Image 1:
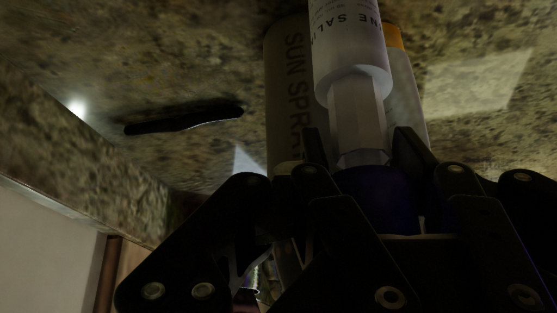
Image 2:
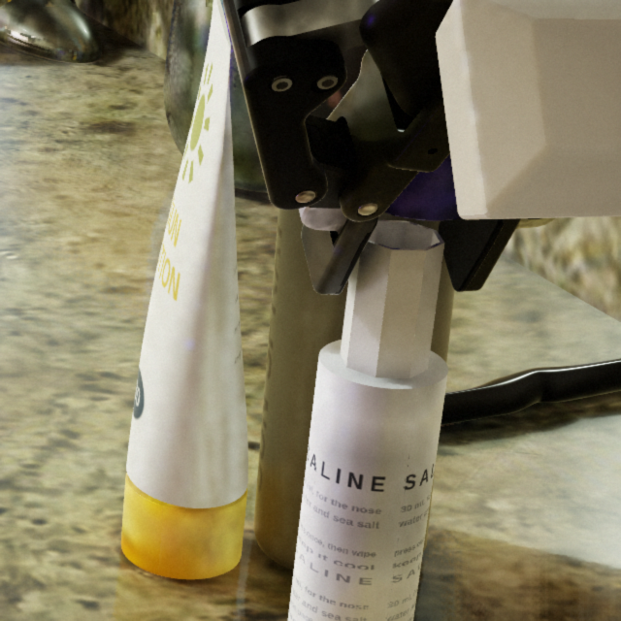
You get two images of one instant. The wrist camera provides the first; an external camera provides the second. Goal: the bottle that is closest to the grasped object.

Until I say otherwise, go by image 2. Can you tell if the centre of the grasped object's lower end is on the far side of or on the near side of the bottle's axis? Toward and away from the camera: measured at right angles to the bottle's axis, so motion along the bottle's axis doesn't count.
Near side
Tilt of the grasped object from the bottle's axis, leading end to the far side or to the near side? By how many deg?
Far side, 4 degrees
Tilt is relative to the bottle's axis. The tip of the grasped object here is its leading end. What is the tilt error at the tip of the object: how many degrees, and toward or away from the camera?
4° away from the camera
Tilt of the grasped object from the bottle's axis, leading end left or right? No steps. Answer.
Left
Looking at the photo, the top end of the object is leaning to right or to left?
right
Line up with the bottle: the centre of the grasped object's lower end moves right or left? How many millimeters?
Left, 1.6 mm
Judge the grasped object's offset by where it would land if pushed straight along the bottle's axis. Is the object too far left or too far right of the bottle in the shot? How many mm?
Right, 1.6 mm
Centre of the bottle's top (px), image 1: (362, 161)
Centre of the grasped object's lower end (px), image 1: (364, 187)
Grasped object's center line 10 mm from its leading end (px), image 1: (367, 210)
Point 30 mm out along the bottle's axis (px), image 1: (372, 233)
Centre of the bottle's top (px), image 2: (399, 234)
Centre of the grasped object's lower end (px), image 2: (411, 193)
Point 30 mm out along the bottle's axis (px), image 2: (413, 125)
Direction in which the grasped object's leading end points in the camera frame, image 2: [-0.15, 0.89, 0.43]
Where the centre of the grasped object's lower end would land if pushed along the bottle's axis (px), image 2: (405, 237)
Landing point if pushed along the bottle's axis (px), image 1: (360, 159)
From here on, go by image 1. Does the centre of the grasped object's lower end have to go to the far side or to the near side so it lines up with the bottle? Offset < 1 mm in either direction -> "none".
Far side
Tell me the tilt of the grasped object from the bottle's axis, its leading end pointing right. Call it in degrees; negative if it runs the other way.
0
